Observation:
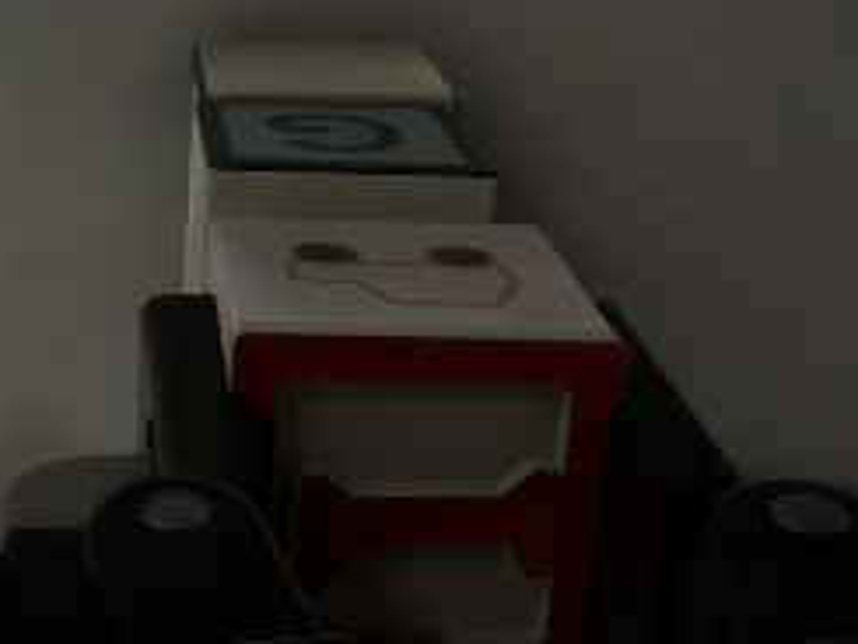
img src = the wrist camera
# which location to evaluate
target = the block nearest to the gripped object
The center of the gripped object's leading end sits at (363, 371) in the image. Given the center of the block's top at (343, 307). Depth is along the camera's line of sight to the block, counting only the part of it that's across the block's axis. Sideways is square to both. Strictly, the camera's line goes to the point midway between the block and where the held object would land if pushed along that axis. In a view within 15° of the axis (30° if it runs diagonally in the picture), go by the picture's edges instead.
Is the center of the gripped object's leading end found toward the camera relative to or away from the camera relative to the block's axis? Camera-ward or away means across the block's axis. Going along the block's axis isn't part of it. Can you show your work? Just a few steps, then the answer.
Leading end at (363, 371), block at (343, 307)
Gap along the axis ≈ 22.1 mm
Pushed straight on, it lands at (335, 294)
Its miss has a component of 15.7 px toward the camera
Scale that way ≈ 9.03 px/mm
Offset = 15.7 / 9.03 = 1.7 mm
So: Toward

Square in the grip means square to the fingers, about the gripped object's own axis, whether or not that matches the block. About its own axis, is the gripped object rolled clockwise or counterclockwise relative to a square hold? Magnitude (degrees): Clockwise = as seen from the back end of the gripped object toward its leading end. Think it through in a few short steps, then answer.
Across its leading end, its midline runs from (202, 367) to (524, 376)
Square in the fingers, that would run from (202, 367) to (524, 375)
So it's rolled about 0°
So: 0°

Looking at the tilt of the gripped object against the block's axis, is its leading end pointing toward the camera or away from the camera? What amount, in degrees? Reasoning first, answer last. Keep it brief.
Leading end at (363, 371)
20 mm back along its center line: (395, 462)
If it were straight, that would be at (395, 459)
The difference has a component of 2.4 px away from the camera
At about 11.0 px/mm, that's 2.4 / 11.0 = 0.2 mm
Its back end leans asin(0.2 / 20) = 1° that way, so its leading end points toward the camera
So: Toward, 1°

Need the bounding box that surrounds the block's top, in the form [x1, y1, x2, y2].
[191, 163, 503, 445]

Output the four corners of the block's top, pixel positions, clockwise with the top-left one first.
(205, 163), (503, 171), (475, 445), (191, 436)
